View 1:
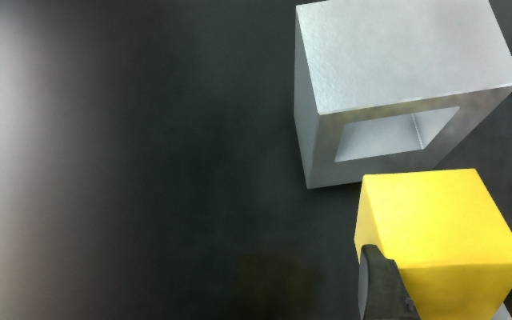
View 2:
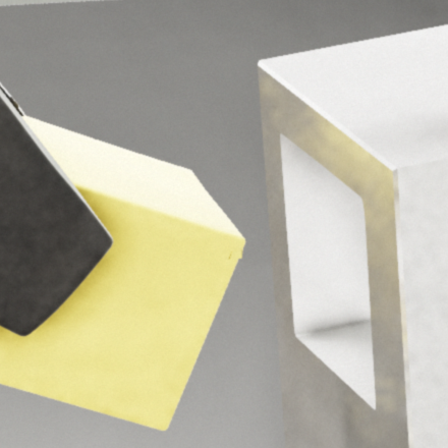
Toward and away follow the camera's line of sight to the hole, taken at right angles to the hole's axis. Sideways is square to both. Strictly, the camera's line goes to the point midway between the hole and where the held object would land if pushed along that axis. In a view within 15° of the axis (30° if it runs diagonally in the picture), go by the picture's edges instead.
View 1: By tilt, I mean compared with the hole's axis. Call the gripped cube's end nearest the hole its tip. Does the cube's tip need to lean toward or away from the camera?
It needs to lean toward the camera.
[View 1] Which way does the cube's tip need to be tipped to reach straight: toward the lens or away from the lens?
Toward the lens, by 27°.
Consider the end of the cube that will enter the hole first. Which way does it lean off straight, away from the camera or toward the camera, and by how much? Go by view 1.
Away from the camera, 27°
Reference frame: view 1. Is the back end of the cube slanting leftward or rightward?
It slants rightward.
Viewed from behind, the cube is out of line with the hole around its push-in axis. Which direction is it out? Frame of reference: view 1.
Clockwise
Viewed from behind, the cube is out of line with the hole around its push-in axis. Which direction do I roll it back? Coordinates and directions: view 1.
Counterclockwise
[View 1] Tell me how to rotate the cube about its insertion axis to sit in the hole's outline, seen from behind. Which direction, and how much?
Counterclockwise, 2 degrees
